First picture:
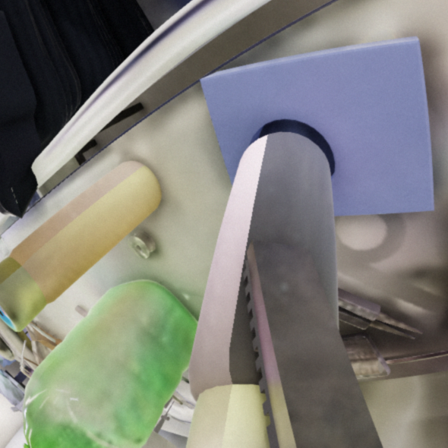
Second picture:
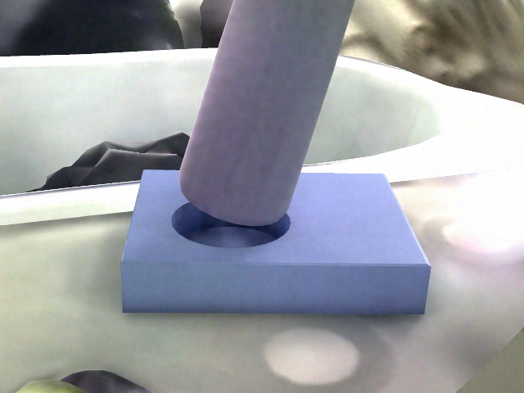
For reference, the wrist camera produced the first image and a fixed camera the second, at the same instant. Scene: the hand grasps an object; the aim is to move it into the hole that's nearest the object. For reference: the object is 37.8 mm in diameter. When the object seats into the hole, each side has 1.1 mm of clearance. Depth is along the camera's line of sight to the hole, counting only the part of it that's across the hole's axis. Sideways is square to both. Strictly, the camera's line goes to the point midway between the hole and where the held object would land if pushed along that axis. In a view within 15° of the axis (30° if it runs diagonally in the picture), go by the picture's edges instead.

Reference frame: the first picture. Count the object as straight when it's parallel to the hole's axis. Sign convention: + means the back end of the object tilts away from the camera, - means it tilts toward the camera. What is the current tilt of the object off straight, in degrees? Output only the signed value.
-8
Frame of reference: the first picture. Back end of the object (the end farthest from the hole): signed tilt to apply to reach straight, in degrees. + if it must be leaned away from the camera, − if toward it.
8°
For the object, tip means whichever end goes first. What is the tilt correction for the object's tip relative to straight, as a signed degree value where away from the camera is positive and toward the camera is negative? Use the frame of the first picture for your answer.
-8°
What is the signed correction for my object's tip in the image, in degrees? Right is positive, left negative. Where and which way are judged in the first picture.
13°
